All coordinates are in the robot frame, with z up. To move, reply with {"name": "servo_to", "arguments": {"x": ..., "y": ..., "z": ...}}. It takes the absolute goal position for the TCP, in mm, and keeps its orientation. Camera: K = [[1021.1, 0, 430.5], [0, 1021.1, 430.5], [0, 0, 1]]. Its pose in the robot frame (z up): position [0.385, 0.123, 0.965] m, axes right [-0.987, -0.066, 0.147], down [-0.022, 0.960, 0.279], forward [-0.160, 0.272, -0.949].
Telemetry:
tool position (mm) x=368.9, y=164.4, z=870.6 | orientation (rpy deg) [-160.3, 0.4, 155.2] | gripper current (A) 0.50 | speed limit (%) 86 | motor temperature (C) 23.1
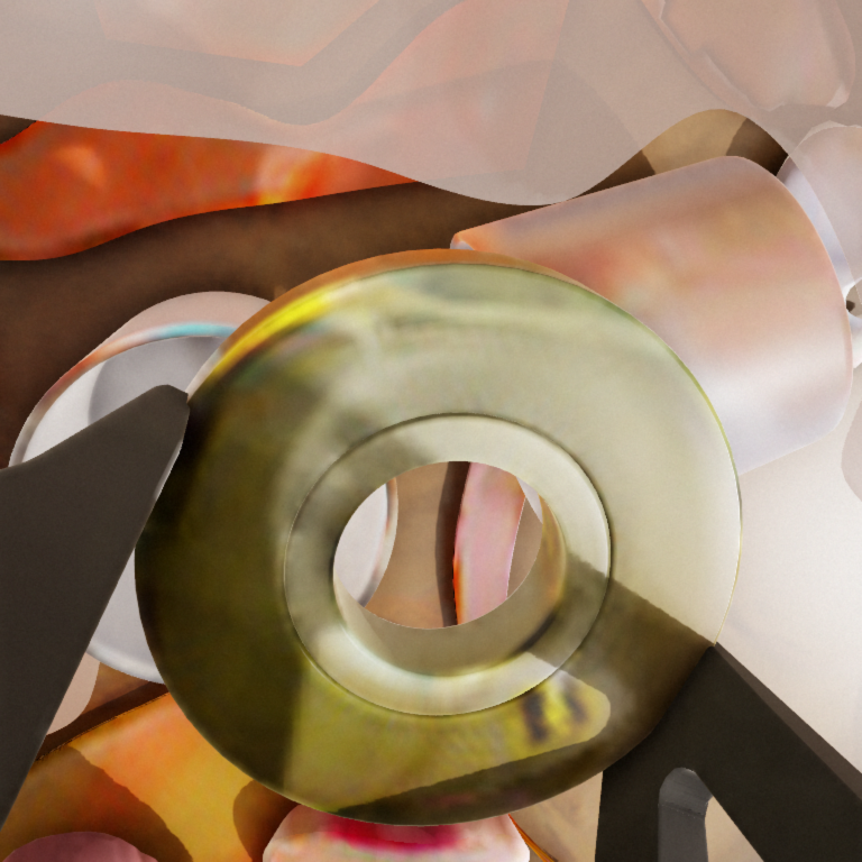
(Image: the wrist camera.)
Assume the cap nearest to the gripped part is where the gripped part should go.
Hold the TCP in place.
{"name": "servo_to", "arguments": {"x": 368.9, "y": 164.4, "z": 870.6}}
